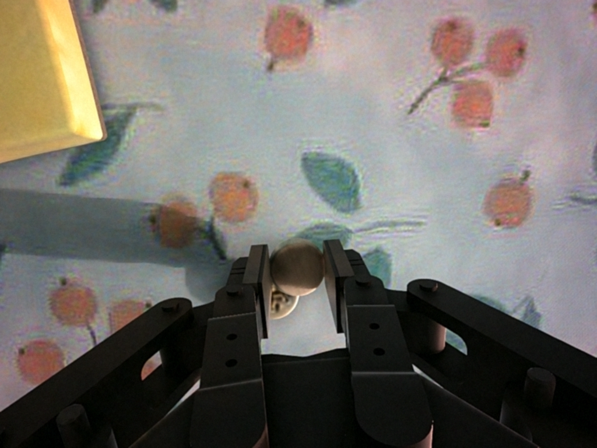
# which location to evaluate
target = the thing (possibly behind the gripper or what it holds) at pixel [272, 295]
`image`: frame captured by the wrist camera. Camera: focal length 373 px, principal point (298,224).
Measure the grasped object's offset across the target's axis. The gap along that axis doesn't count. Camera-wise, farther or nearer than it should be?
Nearer
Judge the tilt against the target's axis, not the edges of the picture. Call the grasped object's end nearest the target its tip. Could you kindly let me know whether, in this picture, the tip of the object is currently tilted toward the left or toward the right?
The tip is tilted toward the right.
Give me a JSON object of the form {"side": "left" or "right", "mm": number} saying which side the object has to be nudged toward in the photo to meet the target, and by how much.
{"side": "left", "mm": 13.2}
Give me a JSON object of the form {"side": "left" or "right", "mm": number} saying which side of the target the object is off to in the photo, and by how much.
{"side": "right", "mm": 13.2}
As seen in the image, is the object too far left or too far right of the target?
Too far right
